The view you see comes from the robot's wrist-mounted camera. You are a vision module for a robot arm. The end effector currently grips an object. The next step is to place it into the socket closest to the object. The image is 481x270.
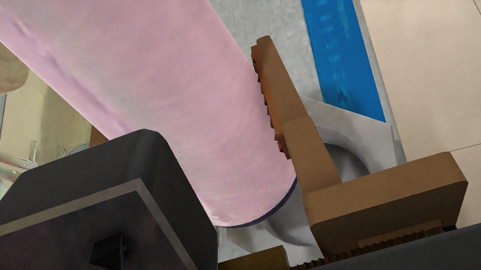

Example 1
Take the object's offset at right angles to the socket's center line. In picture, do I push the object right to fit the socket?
Yes
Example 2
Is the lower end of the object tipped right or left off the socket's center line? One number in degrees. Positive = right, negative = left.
1
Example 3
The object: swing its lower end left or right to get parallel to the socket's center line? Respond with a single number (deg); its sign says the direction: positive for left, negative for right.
1
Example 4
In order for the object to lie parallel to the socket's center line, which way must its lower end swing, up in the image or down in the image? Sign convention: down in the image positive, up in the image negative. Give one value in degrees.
-9
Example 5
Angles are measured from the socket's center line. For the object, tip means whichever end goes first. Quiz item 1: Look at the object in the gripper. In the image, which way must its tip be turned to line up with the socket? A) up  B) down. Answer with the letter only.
A
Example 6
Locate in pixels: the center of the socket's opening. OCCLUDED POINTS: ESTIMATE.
(306, 183)
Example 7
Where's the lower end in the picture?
(241, 170)
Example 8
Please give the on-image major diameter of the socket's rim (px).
124 px
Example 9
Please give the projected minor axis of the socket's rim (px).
118 px
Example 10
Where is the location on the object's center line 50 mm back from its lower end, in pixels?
(177, 96)
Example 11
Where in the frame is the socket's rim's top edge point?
(301, 127)
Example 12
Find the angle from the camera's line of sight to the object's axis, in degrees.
35 degrees
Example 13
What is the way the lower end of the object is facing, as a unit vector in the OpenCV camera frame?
[0.40, 0.48, 0.78]
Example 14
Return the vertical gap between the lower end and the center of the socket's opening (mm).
21.1 mm
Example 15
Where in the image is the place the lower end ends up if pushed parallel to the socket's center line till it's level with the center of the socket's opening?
(259, 184)
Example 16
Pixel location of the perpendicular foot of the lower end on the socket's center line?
(293, 168)
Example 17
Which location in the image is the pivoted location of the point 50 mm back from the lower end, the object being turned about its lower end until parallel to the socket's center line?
(178, 120)
